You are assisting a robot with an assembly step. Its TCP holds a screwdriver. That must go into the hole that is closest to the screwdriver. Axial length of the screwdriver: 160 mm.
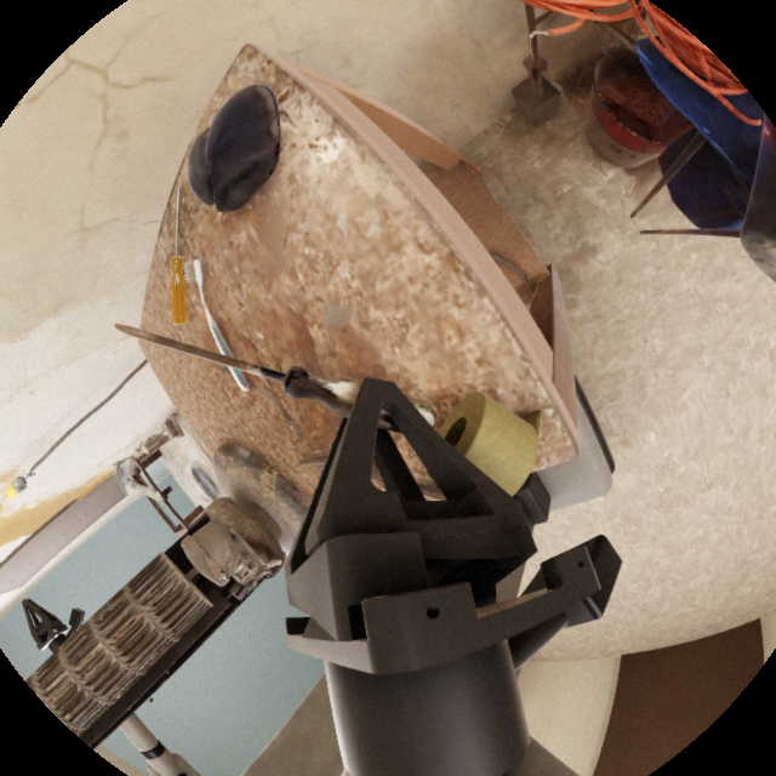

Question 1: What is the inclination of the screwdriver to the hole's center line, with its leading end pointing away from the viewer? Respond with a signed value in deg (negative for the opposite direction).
8

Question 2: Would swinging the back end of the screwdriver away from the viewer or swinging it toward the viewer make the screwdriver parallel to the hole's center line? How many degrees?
8 degrees away

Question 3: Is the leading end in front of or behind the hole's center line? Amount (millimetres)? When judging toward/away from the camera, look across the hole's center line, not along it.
4.3 mm behind

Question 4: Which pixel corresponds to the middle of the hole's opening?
[453, 434]

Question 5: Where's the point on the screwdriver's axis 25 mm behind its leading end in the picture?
[382, 407]

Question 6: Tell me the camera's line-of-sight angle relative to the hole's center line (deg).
70

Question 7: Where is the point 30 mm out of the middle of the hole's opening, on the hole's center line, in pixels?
[398, 403]

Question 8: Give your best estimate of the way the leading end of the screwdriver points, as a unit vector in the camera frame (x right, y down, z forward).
[0.93, 0.28, 0.25]

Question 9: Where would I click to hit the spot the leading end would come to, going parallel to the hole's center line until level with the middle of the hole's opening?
[451, 433]

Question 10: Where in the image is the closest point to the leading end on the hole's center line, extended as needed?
[433, 423]

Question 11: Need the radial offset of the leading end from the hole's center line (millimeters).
4.3
